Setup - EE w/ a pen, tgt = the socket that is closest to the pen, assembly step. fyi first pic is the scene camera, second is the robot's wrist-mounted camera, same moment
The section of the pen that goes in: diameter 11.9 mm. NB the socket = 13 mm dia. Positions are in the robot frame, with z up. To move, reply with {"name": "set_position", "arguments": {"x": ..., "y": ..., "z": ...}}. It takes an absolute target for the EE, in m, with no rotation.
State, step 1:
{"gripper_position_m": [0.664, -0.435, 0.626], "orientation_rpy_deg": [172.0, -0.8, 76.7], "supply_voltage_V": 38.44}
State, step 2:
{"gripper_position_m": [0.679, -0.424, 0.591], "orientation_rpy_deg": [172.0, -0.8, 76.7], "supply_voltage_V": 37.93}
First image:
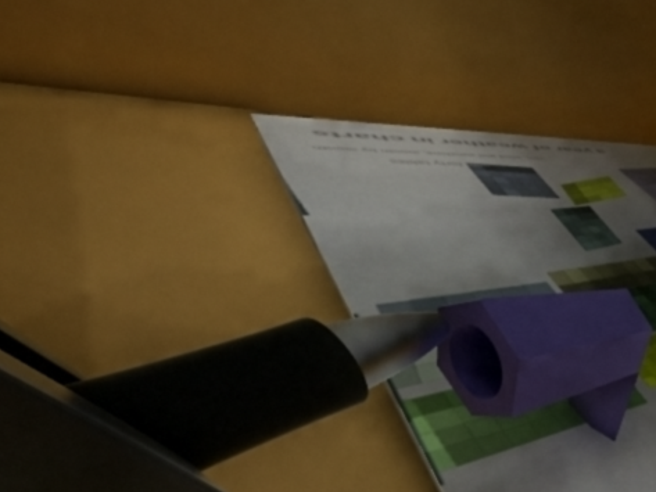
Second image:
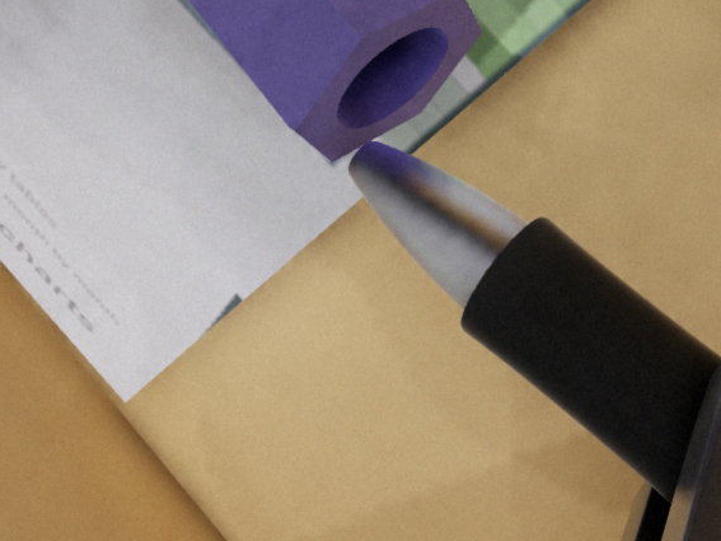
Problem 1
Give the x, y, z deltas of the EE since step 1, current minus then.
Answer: [0.015, 0.011, -0.035]
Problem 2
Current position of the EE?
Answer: [0.679, -0.424, 0.591]
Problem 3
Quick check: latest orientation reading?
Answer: [172.0, -0.8, 76.7]
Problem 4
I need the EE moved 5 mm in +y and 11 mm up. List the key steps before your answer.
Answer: Now at [0.679, -0.424, 0.591]
Move by [0.000, 0.005, 0.011]
x: 0.679 + 0.000 = 0.679
y: -0.424 + 0.005 = -0.419
z: 0.591 + 0.011 = 0.602
Answer: {"name": "set_position", "arguments": {"x": 0.679, "y": -0.419, "z": 0.602}}
